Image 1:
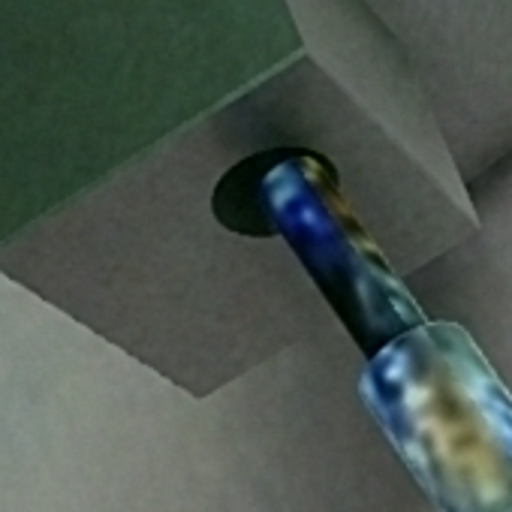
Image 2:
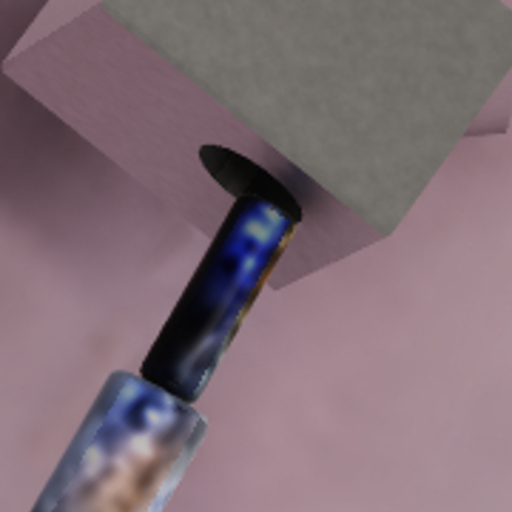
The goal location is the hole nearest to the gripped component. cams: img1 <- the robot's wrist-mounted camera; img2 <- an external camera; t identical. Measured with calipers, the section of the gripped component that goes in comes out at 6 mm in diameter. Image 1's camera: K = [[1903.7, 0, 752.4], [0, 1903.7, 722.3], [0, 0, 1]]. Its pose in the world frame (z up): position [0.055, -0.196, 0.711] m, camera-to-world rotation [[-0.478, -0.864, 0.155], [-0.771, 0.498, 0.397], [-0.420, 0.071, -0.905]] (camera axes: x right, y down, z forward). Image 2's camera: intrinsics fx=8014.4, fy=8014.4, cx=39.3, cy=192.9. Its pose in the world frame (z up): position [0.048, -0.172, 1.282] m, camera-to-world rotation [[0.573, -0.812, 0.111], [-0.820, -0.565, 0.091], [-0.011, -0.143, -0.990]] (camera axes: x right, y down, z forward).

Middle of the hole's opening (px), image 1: (276, 193)
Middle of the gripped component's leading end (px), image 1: (284, 175)
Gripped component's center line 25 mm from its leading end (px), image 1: (445, 411)
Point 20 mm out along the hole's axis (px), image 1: (349, 380)
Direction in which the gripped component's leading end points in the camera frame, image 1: [-0.56, -0.81, 0.15]
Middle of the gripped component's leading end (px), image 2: (271, 204)
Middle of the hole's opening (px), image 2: (250, 184)
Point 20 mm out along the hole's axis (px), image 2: (124, 358)
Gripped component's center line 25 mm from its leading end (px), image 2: (131, 449)
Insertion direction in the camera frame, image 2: [0.56, -0.77, 0.31]
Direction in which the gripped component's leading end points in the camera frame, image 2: [0.50, -0.86, 0.07]
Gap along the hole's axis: 1.1 mm
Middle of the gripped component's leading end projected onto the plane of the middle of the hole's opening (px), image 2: (278, 194)
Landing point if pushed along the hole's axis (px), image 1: (280, 165)
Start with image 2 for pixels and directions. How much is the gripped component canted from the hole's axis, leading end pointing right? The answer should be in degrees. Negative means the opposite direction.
-6
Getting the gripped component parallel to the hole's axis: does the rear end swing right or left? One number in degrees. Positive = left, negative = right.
+6
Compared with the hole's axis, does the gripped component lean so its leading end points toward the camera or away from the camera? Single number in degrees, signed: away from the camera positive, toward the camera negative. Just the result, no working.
-14
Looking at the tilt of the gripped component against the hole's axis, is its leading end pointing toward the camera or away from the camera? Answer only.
Toward
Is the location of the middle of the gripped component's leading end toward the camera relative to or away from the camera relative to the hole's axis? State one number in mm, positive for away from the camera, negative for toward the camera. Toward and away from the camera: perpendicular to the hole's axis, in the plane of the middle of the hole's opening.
-2.2
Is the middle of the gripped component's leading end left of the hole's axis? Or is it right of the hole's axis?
Right
